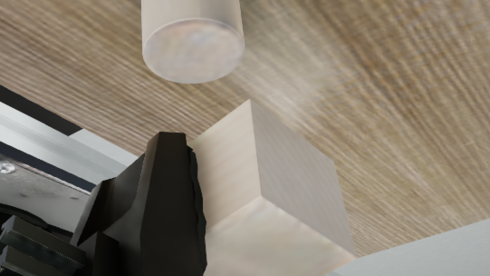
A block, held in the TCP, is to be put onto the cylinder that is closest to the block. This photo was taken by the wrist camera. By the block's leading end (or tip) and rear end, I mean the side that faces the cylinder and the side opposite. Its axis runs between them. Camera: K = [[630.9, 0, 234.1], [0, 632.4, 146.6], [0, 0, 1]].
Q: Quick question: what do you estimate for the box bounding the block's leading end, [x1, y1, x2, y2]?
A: [79, 95, 334, 267]

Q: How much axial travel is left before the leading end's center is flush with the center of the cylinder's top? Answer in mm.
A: 41.4 mm

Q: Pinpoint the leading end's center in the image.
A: (201, 193)

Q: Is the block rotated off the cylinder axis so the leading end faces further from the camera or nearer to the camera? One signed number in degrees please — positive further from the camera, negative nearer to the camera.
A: 15

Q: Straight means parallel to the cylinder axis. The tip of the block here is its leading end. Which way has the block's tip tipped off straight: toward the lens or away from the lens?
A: Away from the lens, by 15°.

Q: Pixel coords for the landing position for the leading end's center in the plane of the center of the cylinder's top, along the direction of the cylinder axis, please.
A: (192, 62)

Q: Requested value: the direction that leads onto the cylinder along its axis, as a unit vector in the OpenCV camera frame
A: [-0.09, -0.86, 0.50]

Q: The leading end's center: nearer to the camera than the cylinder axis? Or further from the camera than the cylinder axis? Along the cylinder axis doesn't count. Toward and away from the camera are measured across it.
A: further

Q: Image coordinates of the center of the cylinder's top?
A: (194, 54)
